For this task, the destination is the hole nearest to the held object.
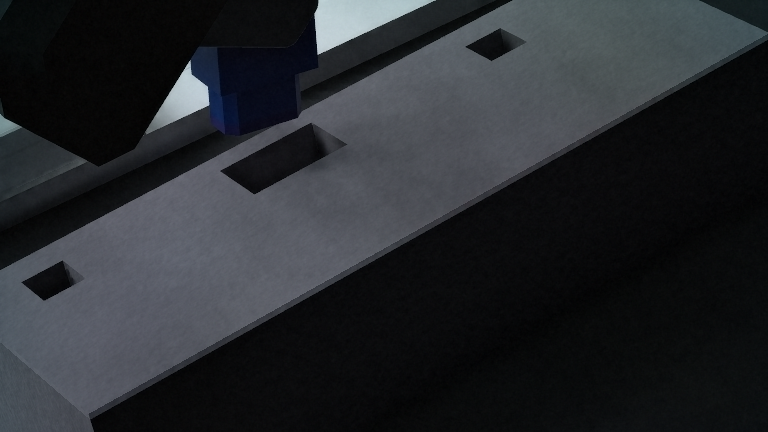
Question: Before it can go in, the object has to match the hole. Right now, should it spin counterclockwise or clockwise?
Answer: counterclockwise
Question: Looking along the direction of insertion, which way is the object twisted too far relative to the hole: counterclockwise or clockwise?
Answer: clockwise
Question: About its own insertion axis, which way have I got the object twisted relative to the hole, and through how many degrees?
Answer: Clockwise, through 3 degrees.
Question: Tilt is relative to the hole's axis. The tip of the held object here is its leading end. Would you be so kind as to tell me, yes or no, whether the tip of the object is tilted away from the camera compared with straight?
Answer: No
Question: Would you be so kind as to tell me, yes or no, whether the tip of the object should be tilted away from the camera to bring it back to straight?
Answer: Yes
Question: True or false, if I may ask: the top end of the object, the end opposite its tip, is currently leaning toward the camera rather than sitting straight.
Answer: False
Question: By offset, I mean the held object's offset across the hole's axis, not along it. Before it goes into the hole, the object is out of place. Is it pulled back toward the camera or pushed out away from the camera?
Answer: Pushed out
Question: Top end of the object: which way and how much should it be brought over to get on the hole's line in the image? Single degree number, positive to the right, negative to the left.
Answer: -9°
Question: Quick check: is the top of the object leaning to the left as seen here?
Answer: No.
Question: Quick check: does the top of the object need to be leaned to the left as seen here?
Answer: Yes.
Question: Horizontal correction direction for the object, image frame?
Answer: right
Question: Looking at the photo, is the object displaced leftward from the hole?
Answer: Yes
